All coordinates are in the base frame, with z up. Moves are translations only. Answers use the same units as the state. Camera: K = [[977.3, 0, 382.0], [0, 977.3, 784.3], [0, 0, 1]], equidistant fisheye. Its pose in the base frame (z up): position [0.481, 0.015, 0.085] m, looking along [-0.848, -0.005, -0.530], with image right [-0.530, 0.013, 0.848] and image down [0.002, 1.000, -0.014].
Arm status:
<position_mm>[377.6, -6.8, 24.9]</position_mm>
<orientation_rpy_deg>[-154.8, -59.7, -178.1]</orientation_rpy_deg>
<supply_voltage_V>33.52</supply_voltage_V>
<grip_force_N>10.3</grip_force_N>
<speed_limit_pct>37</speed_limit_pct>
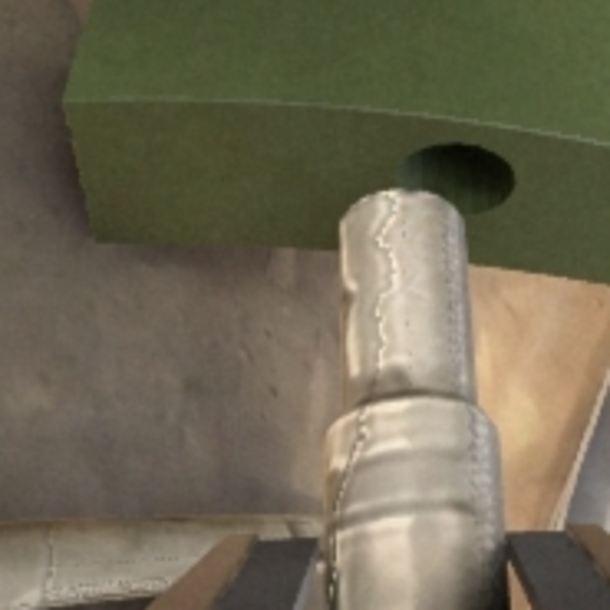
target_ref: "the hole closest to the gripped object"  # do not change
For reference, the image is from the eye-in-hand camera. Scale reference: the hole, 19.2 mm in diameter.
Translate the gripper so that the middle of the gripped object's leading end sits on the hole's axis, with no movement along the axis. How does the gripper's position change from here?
[-12.5, 1.1, 2.1]
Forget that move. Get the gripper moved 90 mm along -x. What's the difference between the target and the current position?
[-90.0, 0.0, 0.0]
